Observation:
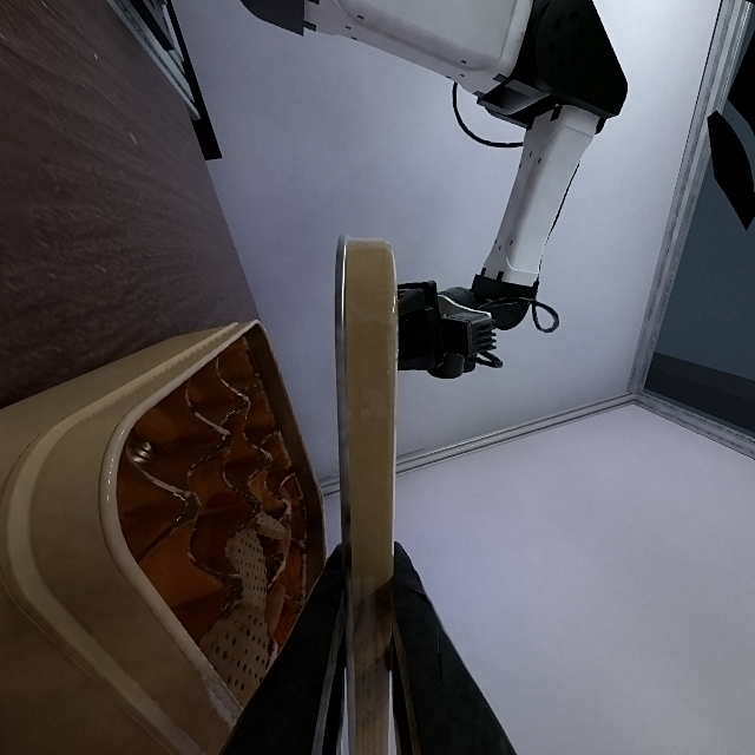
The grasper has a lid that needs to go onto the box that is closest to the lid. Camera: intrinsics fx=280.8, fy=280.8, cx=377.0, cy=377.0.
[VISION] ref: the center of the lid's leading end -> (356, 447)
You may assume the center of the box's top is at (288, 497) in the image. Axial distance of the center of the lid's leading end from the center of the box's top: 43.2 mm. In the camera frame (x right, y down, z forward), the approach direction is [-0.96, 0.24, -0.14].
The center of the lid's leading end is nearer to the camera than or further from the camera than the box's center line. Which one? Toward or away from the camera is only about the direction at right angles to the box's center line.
Nearer
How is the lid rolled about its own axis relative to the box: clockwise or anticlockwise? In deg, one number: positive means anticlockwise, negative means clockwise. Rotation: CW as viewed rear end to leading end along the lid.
-7
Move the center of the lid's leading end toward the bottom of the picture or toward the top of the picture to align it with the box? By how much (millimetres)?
Down, 16 mm
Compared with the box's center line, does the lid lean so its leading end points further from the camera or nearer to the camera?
Further
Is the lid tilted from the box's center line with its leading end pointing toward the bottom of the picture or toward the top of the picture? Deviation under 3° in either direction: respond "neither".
Up
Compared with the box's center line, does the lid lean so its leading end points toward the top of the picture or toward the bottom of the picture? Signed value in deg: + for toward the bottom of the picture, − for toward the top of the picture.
-15
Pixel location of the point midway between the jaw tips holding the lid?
(368, 557)
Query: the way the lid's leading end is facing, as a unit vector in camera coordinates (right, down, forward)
[-1.00, 0.01, -0.04]
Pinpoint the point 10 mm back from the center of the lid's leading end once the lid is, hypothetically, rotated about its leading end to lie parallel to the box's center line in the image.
(372, 442)
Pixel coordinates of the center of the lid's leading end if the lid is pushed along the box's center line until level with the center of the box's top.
(279, 469)
